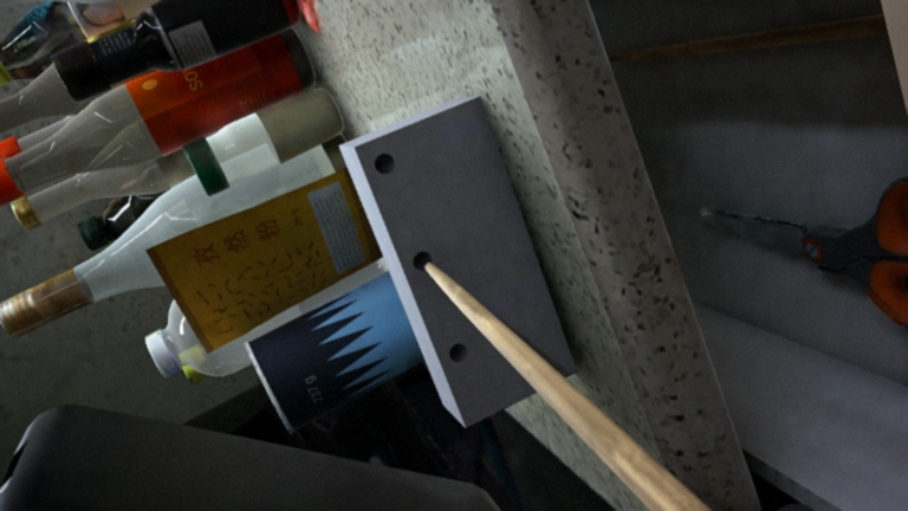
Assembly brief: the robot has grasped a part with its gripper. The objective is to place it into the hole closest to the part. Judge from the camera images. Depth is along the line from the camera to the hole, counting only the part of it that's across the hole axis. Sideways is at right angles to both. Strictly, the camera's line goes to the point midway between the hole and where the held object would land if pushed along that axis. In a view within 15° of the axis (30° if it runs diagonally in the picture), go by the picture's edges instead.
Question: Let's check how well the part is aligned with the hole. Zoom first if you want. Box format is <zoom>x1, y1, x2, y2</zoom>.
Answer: <zoom>360, 200, 480, 320</zoom>
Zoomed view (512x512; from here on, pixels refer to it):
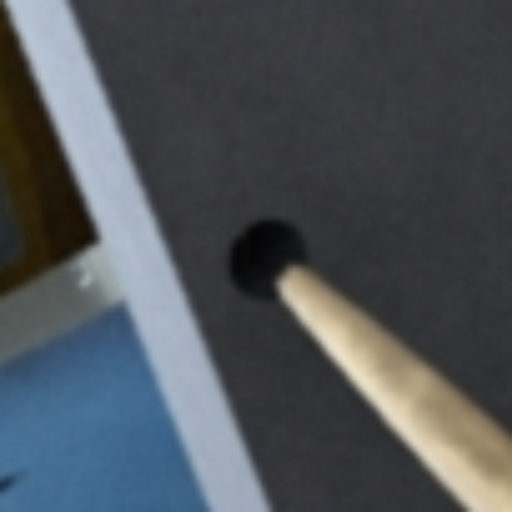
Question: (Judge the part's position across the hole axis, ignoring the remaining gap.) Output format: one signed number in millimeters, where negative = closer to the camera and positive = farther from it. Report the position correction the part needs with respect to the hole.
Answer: -1.9
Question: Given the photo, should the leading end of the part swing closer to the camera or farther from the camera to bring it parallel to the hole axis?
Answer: closer
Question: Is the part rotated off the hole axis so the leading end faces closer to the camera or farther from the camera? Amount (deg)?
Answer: farther, 2°
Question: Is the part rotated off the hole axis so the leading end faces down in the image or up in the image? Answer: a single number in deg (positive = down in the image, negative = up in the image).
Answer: -5
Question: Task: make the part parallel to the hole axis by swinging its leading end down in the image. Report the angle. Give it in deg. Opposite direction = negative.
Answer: 5
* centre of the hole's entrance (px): [268, 260]
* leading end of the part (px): [292, 279]
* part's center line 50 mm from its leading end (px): [428, 411]
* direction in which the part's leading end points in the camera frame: [-0.25, -0.20, 0.95]
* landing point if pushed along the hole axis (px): [282, 274]
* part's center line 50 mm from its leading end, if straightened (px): [467, 375]
